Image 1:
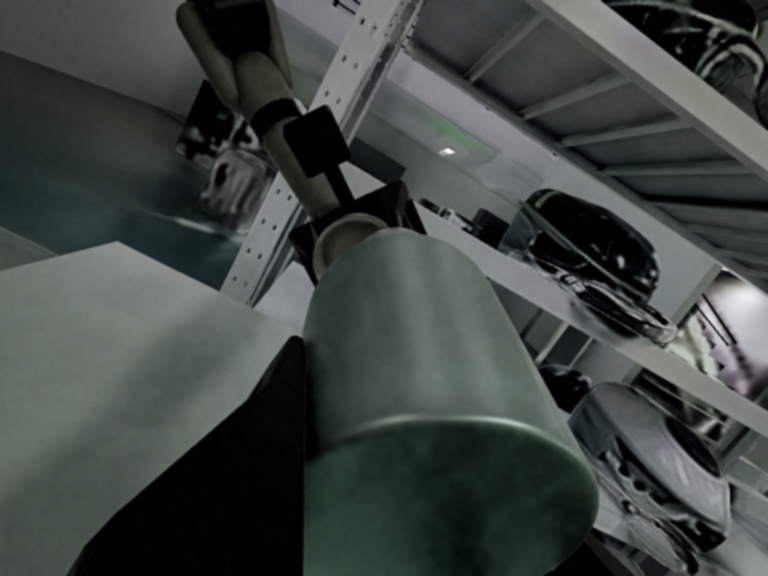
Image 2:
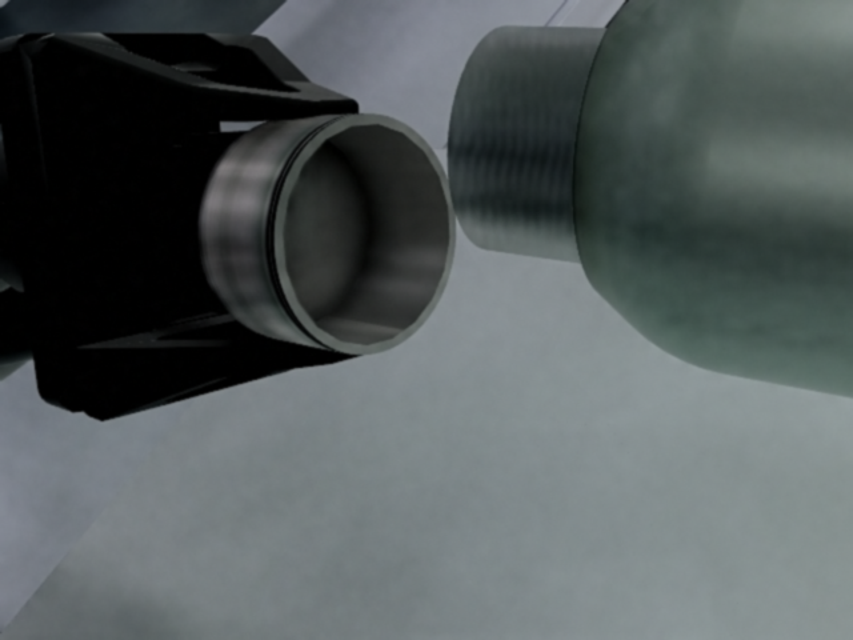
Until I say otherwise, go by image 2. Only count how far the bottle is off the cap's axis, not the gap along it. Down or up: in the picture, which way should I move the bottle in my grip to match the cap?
down
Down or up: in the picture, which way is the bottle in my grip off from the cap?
up
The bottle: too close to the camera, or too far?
Too far
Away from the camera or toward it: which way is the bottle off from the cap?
away
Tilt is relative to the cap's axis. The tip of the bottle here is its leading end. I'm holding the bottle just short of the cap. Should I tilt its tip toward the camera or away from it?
Away from the camera.
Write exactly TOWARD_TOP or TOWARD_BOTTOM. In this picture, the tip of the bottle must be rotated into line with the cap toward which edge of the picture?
TOWARD_BOTTOM
